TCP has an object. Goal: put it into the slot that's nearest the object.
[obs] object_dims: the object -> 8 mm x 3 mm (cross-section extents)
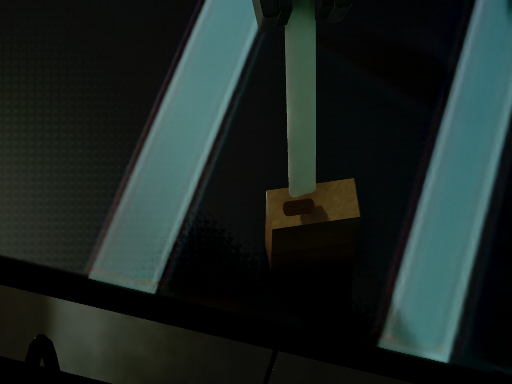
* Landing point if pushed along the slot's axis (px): (301, 193)
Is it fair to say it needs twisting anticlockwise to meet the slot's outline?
No
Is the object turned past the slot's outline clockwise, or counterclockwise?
counterclockwise
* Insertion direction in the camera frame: [0.00, 0.26, 0.96]
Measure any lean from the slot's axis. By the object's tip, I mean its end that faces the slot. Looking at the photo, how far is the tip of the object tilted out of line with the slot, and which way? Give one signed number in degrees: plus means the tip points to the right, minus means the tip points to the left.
3°
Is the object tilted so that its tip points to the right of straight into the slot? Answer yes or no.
yes
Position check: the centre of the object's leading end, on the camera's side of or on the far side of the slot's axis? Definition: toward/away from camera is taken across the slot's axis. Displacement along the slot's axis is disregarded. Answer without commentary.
Far side
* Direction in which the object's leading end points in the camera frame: [0.03, 0.51, 0.86]
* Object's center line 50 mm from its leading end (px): (301, 95)
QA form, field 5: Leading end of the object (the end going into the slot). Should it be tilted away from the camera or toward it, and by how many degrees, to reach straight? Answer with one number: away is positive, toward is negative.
15°
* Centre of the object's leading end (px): (302, 190)
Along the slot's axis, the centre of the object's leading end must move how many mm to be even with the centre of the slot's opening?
Unclear when looking along the axis: roughly 0 to 27 mm. A side view would settle it.
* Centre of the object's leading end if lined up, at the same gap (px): (299, 204)
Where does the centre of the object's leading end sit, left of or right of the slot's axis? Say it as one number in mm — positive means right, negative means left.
1
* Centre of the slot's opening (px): (298, 207)
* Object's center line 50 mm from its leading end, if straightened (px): (307, 140)
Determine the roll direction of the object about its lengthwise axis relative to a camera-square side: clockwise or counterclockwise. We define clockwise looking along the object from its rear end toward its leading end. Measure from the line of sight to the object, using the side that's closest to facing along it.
Counterclockwise
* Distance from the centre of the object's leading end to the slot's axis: 4 mm
